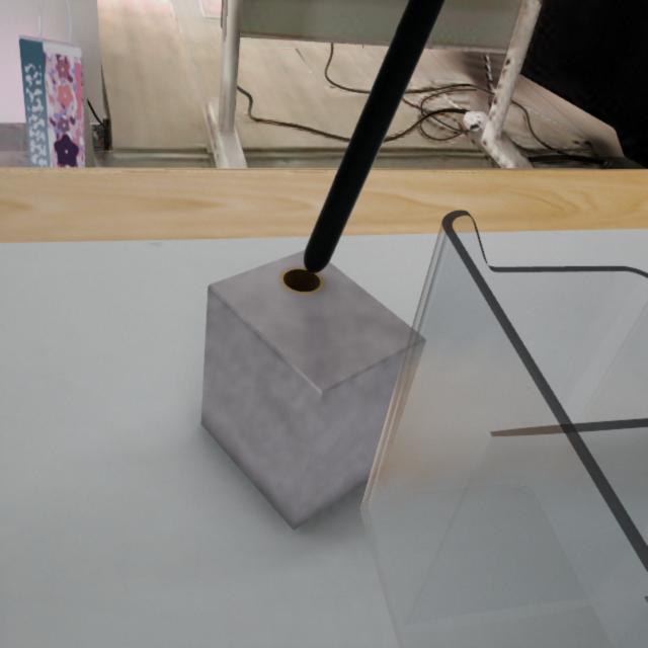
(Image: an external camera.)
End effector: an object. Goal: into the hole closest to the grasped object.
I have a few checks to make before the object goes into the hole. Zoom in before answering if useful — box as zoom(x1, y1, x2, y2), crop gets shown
zoom(250, 190, 370, 310)
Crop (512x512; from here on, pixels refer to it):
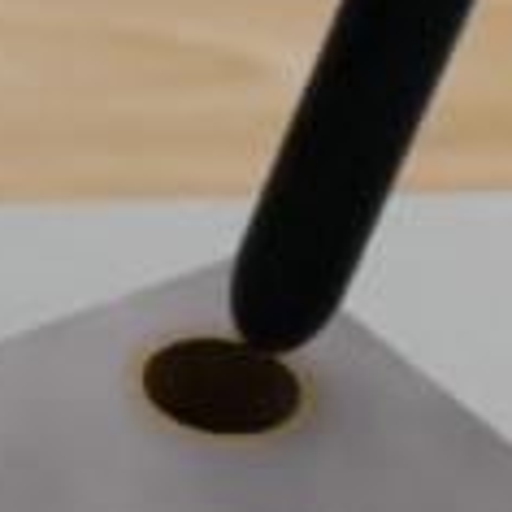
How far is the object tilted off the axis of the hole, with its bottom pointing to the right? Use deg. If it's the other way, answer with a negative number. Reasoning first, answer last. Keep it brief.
Bottom at [259, 346]
20 mm back along its center line: [367, 94]
If it were straight, that would be at [303, 83]
The difference has a component of 65.0 px to the right
At about 16.39 px/mm, that's 65.0 / 16.39 = 4.0 mm
Its tail end leans asin(4.0 / 20) = 12° that way, so its bottom points to the left
Answer: -12
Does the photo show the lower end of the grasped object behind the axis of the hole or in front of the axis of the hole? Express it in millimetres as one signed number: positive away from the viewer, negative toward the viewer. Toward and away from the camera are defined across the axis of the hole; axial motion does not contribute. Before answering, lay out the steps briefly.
Bottom at [259, 346], hole at [221, 385]
Gap along the axis ≈ 3.2 mm
Pushed straight in, it lands at [253, 386]
Its miss has a component of 4.9 px away from the viewer
Scale that way ≈ 9.09 px/mm
Offset = 4.9 / 9.09 = 0.5 mm
Answer: 0.5
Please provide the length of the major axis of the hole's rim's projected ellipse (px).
160 px
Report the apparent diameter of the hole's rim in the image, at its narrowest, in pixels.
95 px
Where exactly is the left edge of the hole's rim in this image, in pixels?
[142, 372]
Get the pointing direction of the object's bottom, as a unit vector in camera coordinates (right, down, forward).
[-0.34, 0.73, 0.59]
